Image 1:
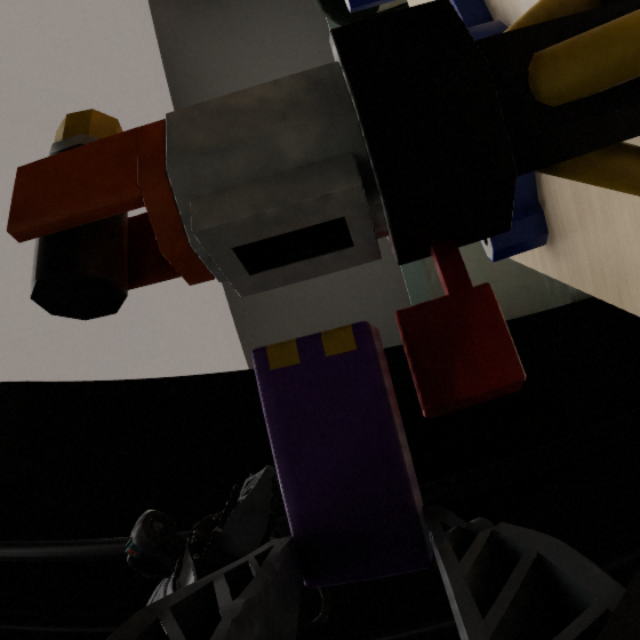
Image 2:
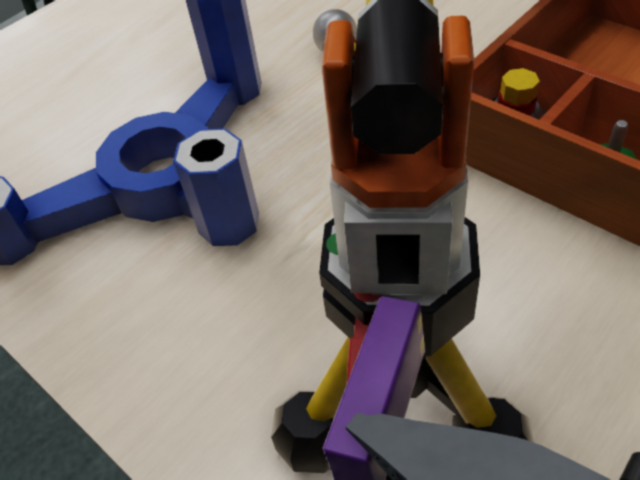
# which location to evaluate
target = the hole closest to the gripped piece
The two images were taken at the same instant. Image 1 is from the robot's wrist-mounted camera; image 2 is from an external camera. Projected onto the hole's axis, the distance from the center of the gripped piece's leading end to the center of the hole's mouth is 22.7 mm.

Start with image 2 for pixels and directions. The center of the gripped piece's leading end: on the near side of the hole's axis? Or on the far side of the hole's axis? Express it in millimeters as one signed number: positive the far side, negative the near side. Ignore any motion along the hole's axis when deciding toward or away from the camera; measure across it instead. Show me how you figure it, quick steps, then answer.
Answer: Image 2: leading end at (403, 322), hole at (398, 260)
Image 1: leading end at (314, 337), hole at (294, 247)
Let g be the gap along the axis, d the offset away from image 2's camera, and s the offset to the right in image 2
s ≈ 1.9 mm
In image 2 it looks 18.1 mm out along the axis: 0.78 g + 0.62 d = 18.1
In image 1 it looks 0.4 mm across the axis (right is positive): 0.99 d - 0.13 s = 0.4
Solving: g = 22.7 mm, d = 0.7 mm
Final answer: 0.7

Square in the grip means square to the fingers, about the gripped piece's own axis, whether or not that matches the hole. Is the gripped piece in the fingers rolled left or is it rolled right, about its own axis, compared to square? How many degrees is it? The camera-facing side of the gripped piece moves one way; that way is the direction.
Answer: 5 degrees left

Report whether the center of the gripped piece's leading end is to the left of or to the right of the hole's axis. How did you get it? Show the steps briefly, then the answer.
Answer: Leading end at (403, 322), hole at (398, 260)
Gap along the axis ≈ 22.7 mm
Pushed straight in, it lands at (404, 261)
Its miss has a component of 6.0 px right
Scale that way ≈ 3.19 px/mm
Offset = 6.0 / 3.19 = 1.9 mm
Final answer: Right

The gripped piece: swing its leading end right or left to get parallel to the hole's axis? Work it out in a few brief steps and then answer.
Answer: Leading end at (403, 322)
30 mm back along its center line: (373, 411)
If it were straight, that would be at (403, 417)
The difference has a component of 30.1 px left
At about 3.78 px/mm, that's 30.1 / 3.78 = 8.0 mm
Its tail end leans asin(8.0 / 30) = 15° that way, so its leading end points right
Final answer: Left

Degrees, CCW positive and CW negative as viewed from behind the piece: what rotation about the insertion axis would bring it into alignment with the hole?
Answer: -5°

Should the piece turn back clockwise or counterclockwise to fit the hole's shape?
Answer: clockwise

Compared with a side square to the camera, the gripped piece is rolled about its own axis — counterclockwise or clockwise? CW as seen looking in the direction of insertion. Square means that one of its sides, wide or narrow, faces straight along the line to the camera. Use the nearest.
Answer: Counterclockwise

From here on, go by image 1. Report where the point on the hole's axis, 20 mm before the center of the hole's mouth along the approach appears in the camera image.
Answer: (311, 328)

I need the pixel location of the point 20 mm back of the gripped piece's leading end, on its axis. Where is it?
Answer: (337, 434)

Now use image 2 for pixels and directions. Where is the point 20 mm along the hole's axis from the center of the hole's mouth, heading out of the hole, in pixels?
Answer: (397, 313)

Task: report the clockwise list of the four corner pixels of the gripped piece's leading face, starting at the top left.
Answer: (379, 293), (421, 301), (426, 349), (388, 341)

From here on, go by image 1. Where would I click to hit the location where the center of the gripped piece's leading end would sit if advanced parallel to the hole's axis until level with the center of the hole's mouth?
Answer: (295, 242)
